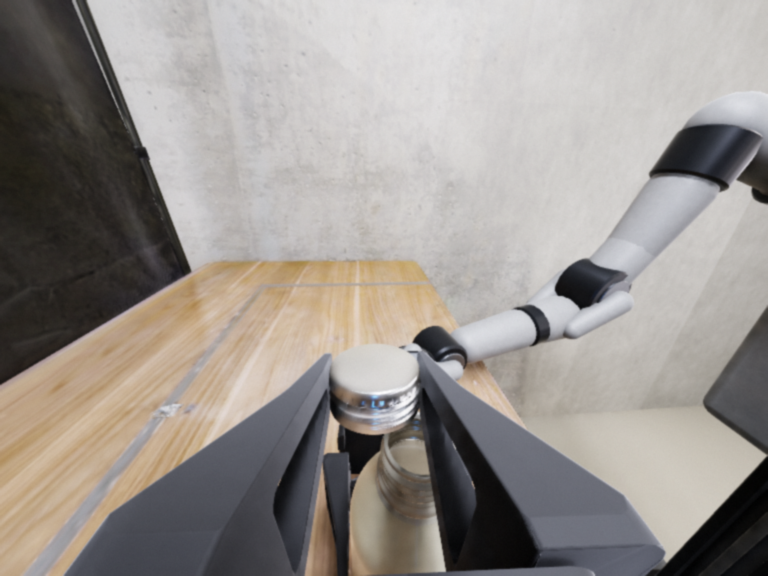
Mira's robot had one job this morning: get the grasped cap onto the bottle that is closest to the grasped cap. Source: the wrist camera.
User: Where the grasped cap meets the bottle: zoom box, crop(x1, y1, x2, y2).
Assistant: crop(180, 260, 480, 560)
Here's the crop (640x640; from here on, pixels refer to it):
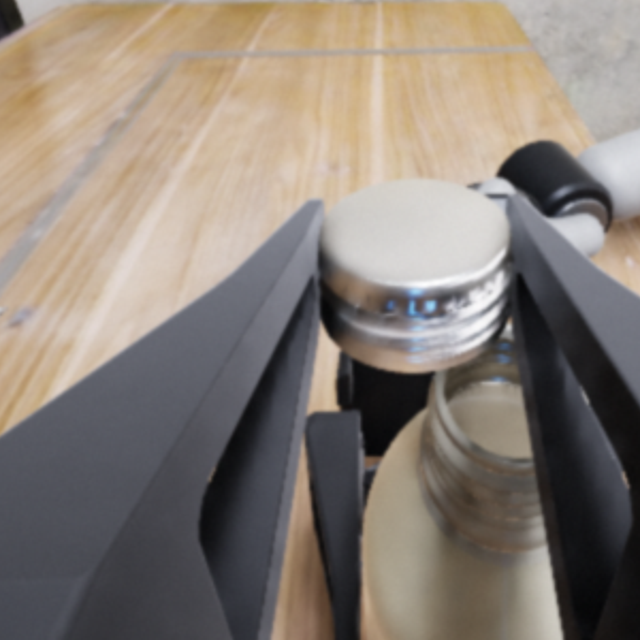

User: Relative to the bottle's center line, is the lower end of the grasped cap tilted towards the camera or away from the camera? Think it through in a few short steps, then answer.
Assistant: Lower end at (415, 295)
10 mm back along its center line: (415, 252)
If it were straight, that would be at (416, 257)
The difference has a component of 4.9 px away from the camera
At about 3.7 px/mm, that's 4.9 / 3.7 = 1.3 mm
Its top leans asin(1.3 / 10) = 7° that way, so its lower end points towards the camera
Answer: towards

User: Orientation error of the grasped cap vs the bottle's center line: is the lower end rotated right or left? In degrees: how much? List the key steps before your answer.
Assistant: Lower end at (415, 295)
10 mm back along its center line: (415, 252)
If it were straight, that would be at (416, 257)
The difference has a component of 1.4 px left
At about 5.05 px/mm, that's 1.4 / 5.05 = 0.3 mm
Its top leans asin(0.3 / 10) = 2° that way, so its lower end points right
Answer: right, 2°
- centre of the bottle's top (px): (510, 385)
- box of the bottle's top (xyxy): [433, 321, 588, 467]
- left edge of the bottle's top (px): (433, 376)
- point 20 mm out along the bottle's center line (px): (518, 317)

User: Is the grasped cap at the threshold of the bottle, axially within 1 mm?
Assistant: no
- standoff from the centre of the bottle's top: 22.4 mm
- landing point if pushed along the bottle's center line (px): (414, 371)
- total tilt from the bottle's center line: 8°
